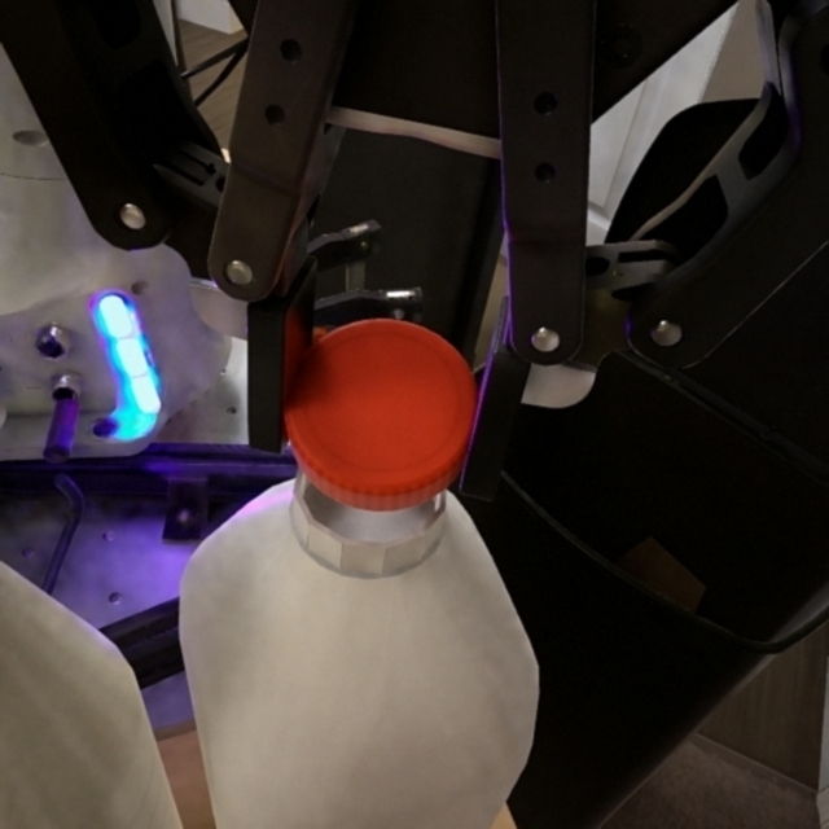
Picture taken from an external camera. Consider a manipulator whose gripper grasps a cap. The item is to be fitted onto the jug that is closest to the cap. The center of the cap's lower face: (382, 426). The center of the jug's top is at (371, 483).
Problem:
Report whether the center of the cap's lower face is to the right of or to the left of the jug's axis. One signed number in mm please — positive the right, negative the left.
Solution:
0.9
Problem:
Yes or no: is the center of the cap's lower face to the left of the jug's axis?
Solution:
No
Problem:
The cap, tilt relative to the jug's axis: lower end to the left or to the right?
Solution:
Right
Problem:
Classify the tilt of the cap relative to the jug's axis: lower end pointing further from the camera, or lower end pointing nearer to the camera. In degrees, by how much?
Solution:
Further, 20°
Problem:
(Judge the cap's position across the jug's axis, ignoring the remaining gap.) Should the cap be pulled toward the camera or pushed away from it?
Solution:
pulled
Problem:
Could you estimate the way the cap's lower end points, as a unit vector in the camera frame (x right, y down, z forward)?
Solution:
[-0.05, 0.44, 0.90]
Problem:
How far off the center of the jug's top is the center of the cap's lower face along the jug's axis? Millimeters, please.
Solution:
11.5 mm
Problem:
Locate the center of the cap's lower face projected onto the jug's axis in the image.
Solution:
(375, 448)
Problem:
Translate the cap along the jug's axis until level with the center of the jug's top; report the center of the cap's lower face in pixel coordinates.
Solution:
(377, 461)
